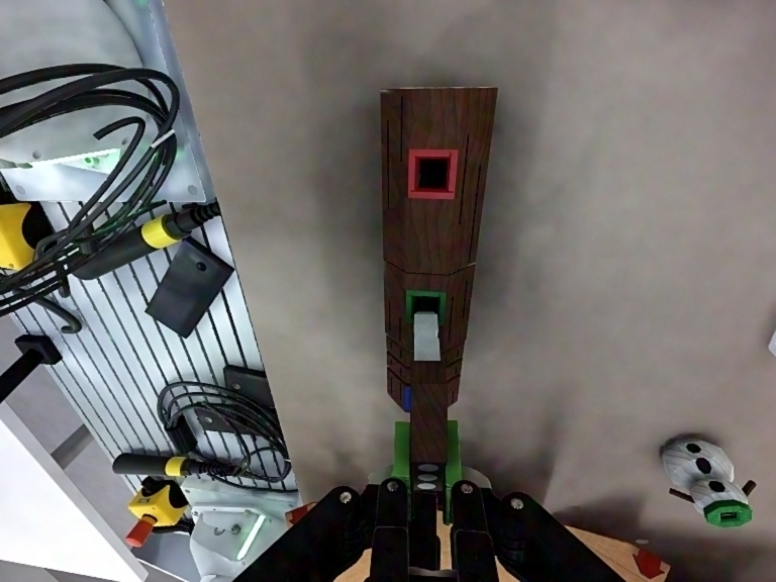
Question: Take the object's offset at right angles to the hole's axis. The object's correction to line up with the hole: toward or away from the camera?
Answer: Toward
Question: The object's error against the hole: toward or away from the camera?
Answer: Away
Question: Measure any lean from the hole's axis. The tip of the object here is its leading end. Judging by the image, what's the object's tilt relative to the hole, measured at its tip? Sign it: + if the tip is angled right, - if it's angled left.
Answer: -6°
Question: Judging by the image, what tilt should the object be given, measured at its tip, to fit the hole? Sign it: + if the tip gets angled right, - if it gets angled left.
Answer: 6°
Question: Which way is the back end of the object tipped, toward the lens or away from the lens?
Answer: Away from the lens
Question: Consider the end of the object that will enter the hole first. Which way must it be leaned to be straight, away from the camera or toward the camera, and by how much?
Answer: Away from the camera, 14°
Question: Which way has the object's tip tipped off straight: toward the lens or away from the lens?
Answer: Toward the lens, by 14°.
